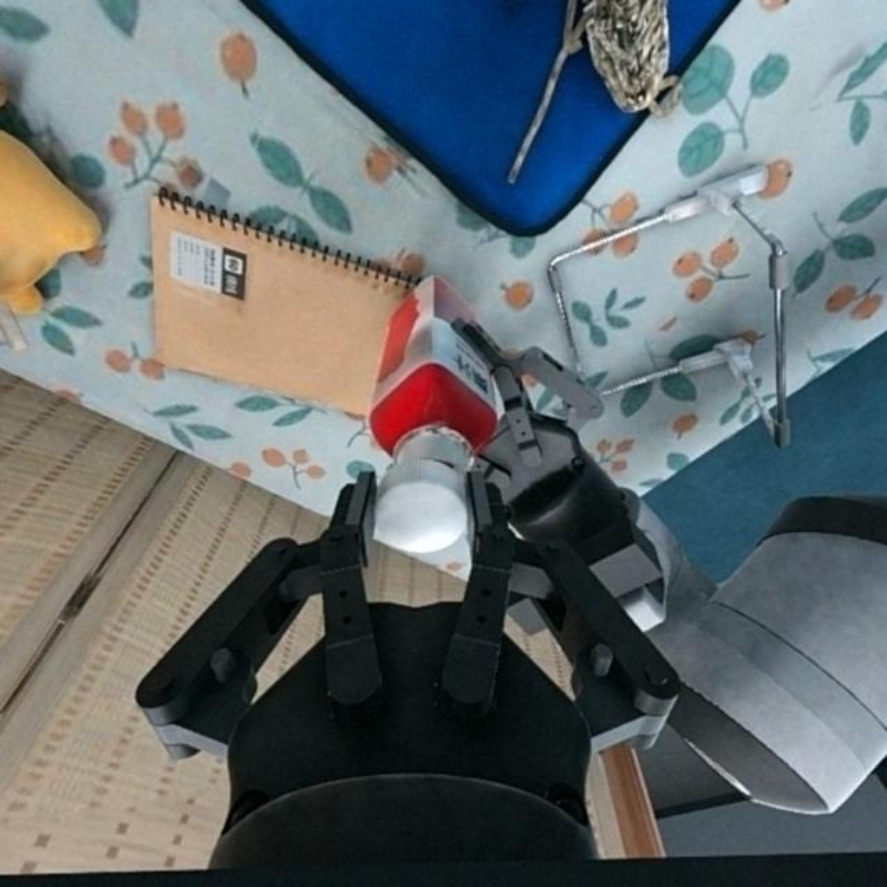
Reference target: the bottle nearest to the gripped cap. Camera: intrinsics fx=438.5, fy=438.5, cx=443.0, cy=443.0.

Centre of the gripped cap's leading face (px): [421, 495]
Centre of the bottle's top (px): [432, 483]
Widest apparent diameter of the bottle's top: 70 px
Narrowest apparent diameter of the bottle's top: 49 px
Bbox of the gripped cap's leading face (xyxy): [377, 458, 466, 529]
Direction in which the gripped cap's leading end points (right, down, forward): [-0.02, -0.52, 0.85]

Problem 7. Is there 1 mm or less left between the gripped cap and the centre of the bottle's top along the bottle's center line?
No
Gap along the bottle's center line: 7.5 mm
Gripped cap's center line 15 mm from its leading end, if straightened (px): [420, 521]
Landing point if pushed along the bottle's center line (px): [422, 484]

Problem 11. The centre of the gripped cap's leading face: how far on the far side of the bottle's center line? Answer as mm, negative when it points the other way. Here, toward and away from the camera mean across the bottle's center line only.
0.6

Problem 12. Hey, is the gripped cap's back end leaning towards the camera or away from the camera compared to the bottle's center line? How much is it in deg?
Towards, 9°
